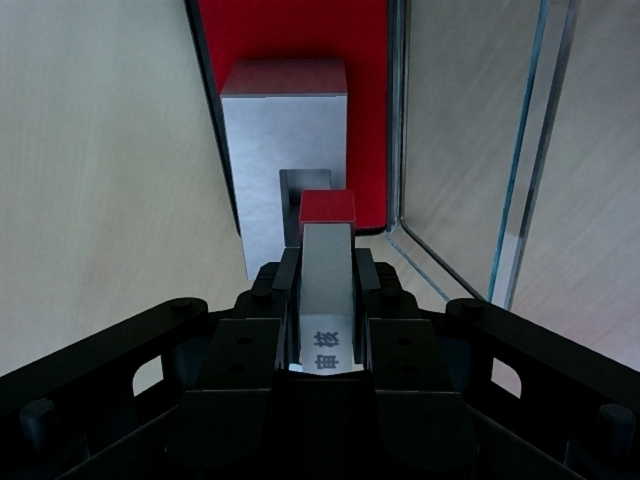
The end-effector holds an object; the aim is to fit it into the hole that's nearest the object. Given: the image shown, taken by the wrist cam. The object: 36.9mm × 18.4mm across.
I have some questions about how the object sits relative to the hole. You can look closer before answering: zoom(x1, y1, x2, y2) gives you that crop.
zoom(180, 10, 520, 350)
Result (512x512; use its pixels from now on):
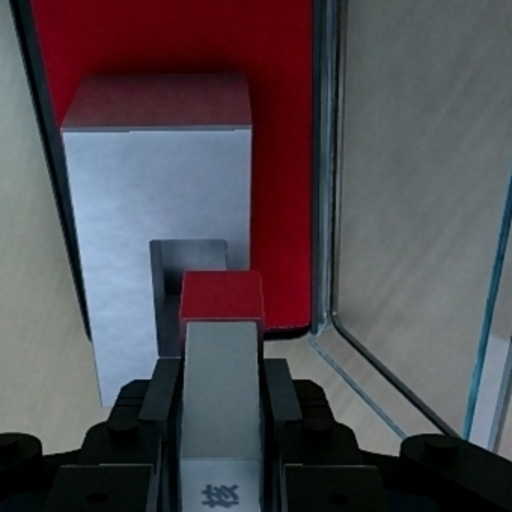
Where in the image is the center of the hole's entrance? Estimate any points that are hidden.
(190, 302)
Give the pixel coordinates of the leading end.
(222, 335)
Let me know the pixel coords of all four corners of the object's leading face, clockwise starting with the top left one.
(183, 270), (260, 269), (257, 393), (188, 393)
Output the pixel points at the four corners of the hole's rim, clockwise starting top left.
(148, 239), (226, 238), (227, 357), (158, 358)
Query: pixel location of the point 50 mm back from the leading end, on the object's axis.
(221, 474)
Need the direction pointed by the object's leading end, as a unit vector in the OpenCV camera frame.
[0.02, -0.55, 0.83]
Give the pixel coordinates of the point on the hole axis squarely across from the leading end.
(188, 333)
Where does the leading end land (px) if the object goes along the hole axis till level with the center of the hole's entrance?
(222, 303)
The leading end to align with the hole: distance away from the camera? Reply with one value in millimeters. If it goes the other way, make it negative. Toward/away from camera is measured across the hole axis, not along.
-0.2
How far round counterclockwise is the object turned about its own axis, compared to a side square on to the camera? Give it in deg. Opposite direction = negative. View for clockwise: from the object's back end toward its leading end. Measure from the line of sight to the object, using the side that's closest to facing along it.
0.8
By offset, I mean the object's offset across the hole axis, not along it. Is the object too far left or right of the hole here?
right
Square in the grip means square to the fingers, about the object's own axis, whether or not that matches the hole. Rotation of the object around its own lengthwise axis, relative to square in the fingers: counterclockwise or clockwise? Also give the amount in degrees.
counterclockwise, 0.1°
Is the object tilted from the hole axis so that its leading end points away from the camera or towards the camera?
away
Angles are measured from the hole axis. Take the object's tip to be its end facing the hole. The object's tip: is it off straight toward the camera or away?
Away, by 4.0°.
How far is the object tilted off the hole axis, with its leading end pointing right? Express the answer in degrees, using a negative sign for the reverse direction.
0.8
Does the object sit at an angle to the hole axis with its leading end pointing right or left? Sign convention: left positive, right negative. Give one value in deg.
-0.8
